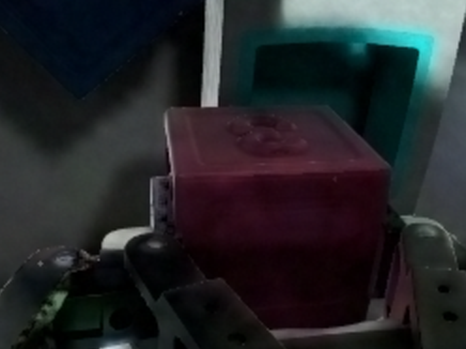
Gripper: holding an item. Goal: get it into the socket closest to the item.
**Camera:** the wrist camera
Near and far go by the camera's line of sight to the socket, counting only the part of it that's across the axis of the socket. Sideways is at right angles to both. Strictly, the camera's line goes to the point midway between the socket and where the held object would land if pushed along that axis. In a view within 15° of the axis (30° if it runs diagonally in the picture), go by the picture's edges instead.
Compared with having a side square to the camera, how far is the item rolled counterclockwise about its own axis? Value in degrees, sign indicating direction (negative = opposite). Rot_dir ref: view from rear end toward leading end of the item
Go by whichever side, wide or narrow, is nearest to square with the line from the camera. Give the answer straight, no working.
-23.0
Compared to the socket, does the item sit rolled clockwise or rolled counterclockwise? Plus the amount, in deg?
0.9° counterclockwise
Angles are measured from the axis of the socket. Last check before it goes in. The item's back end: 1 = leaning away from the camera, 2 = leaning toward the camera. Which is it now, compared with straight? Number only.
2
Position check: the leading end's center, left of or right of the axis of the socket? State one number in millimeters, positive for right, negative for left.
-34
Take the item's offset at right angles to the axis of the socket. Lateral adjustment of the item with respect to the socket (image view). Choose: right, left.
Right
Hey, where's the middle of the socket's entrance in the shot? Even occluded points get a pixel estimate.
(330, 123)
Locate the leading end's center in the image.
(245, 181)
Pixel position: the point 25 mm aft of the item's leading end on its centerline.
(260, 217)
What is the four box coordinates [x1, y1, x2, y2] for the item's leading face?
[164, 103, 328, 253]
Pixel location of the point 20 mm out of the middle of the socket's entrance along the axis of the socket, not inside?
(349, 155)
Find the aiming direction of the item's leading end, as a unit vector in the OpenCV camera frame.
[-0.01, -0.29, 0.96]
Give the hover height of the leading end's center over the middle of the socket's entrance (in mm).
10
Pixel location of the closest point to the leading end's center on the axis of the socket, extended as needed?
(339, 138)
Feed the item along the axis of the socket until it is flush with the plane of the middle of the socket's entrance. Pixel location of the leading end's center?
(240, 165)
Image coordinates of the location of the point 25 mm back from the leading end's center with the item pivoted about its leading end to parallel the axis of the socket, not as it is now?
(259, 230)
